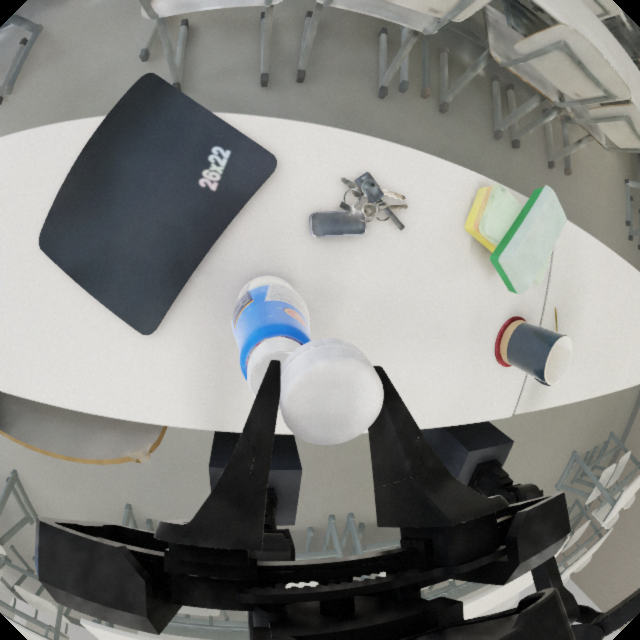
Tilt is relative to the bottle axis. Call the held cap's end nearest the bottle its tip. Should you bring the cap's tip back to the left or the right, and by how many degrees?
The left, 3°

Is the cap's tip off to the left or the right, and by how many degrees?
The right, 3°

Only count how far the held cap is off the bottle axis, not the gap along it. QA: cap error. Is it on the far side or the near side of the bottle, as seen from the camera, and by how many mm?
Near side, 2.4 mm

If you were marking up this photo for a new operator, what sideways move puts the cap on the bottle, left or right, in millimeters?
Left, 18.3 mm

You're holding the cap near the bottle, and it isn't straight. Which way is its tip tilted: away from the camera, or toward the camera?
toward

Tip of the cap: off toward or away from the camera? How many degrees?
Toward, 4°
